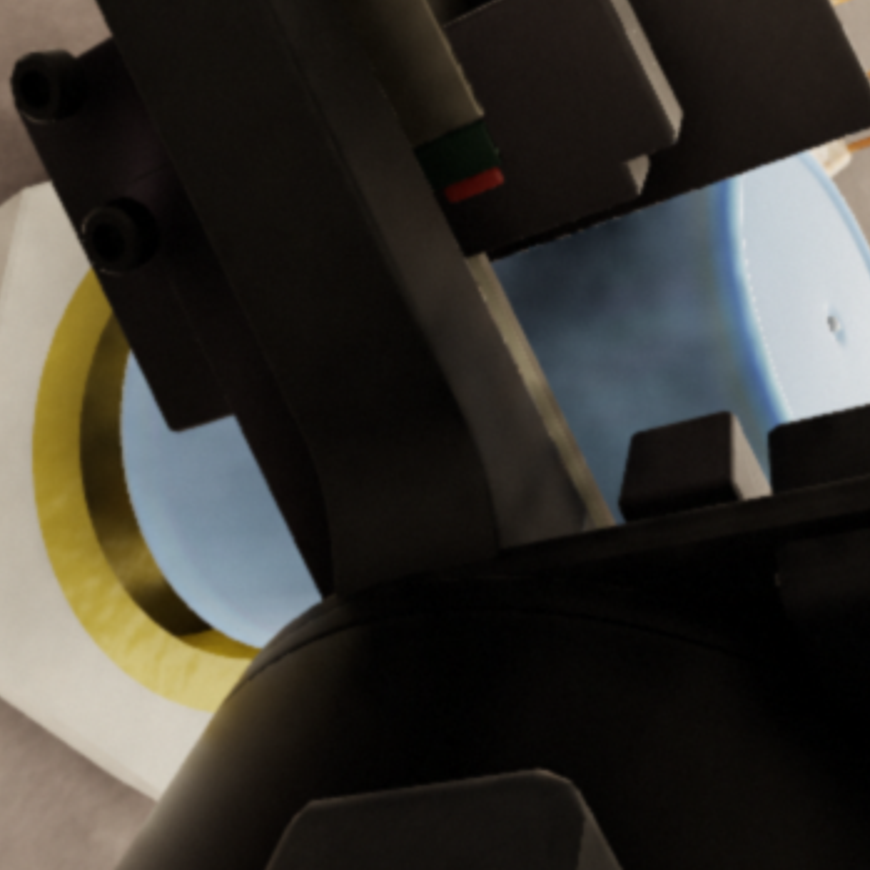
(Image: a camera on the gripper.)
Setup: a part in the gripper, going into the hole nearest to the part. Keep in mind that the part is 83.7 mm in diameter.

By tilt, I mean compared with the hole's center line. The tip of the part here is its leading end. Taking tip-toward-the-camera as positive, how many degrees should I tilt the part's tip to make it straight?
-6.1 degrees

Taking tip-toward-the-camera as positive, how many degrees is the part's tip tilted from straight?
6.1 degrees

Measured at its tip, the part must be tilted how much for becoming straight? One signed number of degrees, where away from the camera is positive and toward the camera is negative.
+6.1°

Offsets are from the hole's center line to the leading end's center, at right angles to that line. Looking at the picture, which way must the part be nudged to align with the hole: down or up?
Down

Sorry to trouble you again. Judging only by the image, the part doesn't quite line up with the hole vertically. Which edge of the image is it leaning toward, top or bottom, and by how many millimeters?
Top, 1 mm

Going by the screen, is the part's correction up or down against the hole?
The correction is down on the screen.
